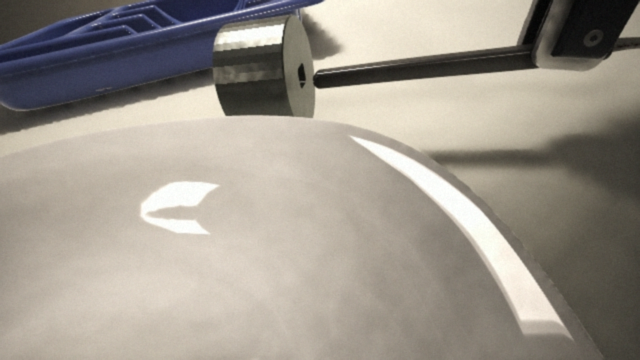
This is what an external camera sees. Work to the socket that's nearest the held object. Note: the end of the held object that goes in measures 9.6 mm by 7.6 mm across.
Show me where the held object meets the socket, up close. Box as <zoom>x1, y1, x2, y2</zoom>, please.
<zoom>280, 20, 410, 150</zoom>
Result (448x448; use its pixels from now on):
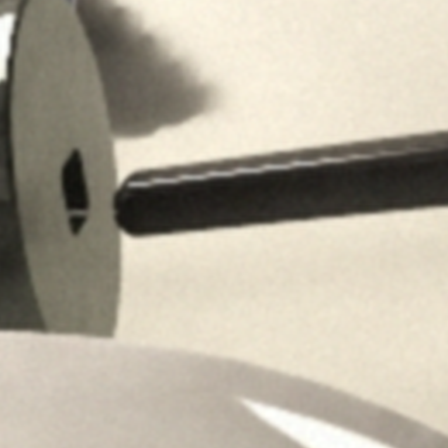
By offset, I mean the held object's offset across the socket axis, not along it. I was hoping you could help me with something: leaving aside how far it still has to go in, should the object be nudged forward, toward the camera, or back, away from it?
back
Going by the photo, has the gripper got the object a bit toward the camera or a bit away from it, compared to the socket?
A bit toward the camera, 3.4 mm.
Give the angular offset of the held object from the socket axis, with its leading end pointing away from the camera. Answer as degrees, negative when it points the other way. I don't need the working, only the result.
-1
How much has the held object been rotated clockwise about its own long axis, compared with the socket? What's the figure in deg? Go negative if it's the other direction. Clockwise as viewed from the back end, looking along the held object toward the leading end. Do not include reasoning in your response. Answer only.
6
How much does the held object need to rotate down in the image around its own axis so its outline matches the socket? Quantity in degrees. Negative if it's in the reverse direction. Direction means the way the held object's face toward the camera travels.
6
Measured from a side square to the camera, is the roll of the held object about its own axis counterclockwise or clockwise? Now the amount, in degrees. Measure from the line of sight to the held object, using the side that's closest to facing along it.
14 degrees counterclockwise
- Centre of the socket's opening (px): [75, 192]
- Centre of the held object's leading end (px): [117, 206]
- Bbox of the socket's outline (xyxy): [61, 147, 88, 236]
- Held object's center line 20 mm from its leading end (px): [268, 190]
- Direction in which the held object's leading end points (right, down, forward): [-0.97, 0.02, 0.23]
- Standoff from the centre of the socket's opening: 6.4 mm
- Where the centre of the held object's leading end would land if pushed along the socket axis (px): [70, 210]
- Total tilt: 1 degree
